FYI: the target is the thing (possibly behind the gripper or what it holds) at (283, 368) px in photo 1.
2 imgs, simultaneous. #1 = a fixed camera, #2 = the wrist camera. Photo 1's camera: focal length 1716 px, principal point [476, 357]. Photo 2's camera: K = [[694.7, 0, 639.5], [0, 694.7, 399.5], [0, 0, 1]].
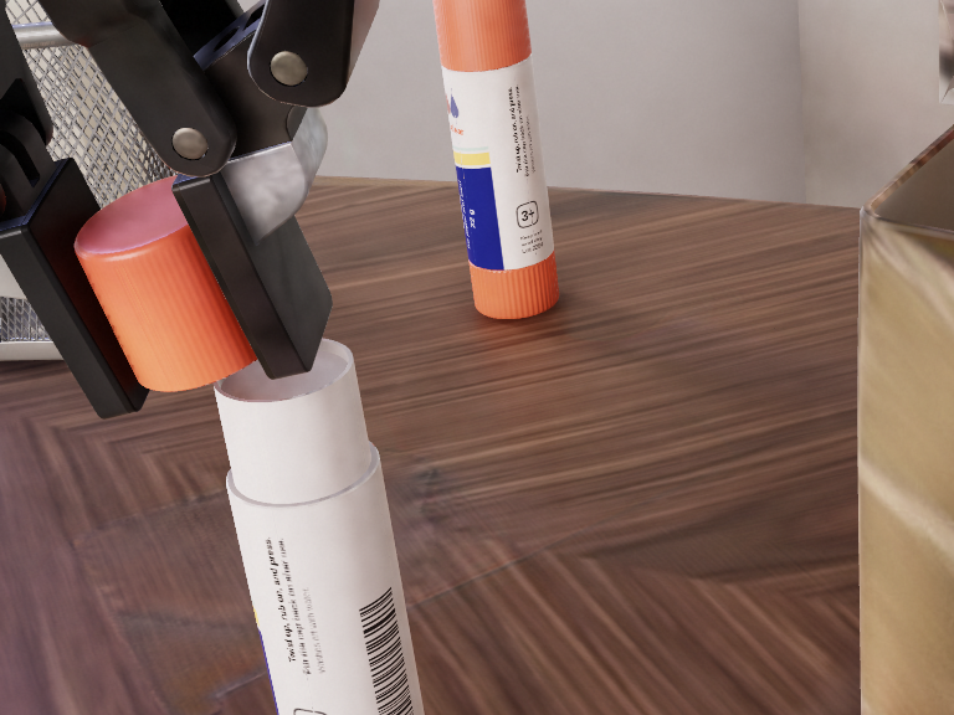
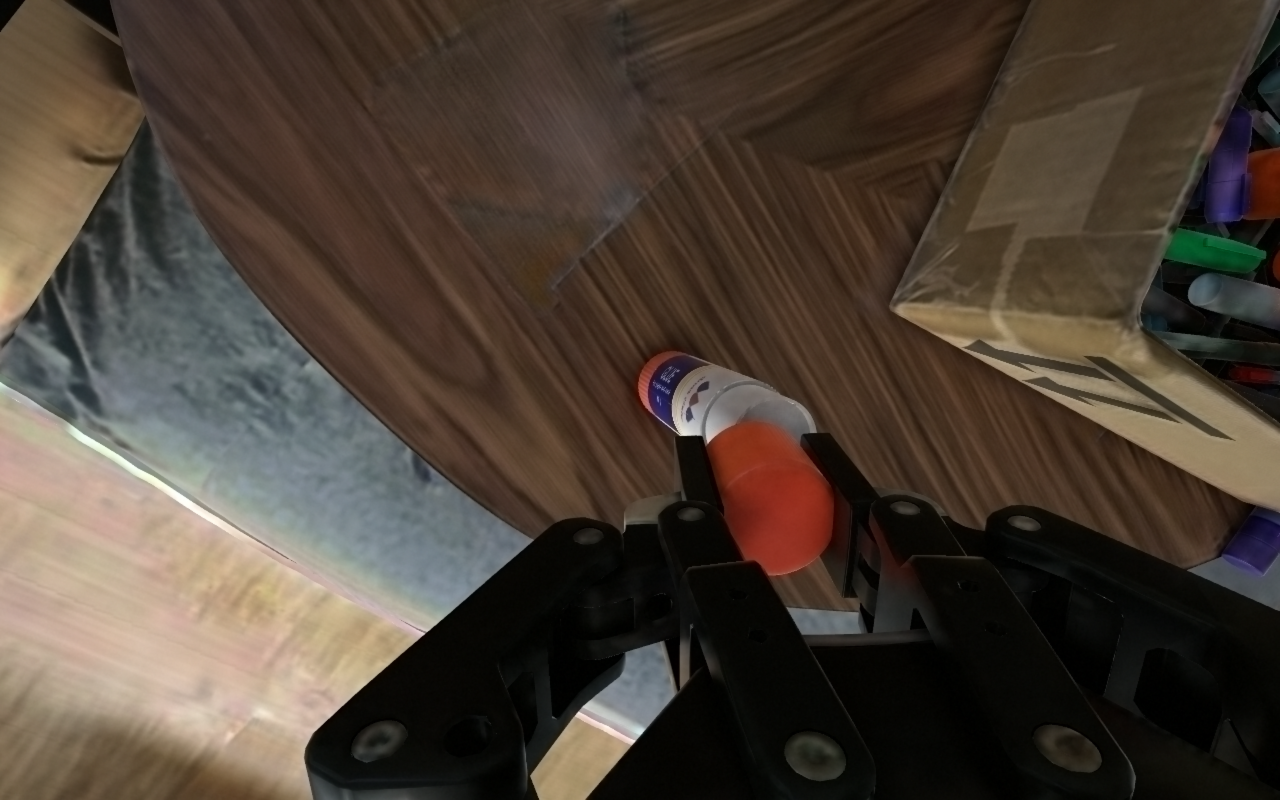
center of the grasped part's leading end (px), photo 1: [212, 344]
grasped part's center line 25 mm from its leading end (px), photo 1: [151, 213]
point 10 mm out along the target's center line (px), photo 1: [272, 314]
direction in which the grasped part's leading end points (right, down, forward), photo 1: [0.31, 0.82, 0.48]
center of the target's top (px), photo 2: [774, 442]
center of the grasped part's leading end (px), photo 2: [751, 473]
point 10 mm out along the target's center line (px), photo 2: [791, 452]
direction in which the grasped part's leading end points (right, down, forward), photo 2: [-0.05, -0.28, 0.96]
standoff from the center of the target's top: 7.5 mm
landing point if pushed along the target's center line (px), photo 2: [739, 465]
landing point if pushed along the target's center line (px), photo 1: [221, 385]

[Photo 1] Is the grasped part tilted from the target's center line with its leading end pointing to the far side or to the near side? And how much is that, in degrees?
far side, 2 degrees

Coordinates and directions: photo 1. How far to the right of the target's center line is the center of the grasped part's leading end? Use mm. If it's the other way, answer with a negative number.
-10.5

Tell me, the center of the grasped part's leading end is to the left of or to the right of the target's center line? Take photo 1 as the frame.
left

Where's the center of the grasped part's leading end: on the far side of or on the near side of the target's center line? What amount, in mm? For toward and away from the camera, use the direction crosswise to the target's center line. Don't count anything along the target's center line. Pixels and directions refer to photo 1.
near side, 1.4 mm

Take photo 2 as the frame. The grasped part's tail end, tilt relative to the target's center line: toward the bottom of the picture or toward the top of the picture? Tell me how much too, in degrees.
down, 6 degrees

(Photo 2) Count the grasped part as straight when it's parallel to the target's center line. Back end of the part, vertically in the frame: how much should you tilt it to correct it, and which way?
6°, up
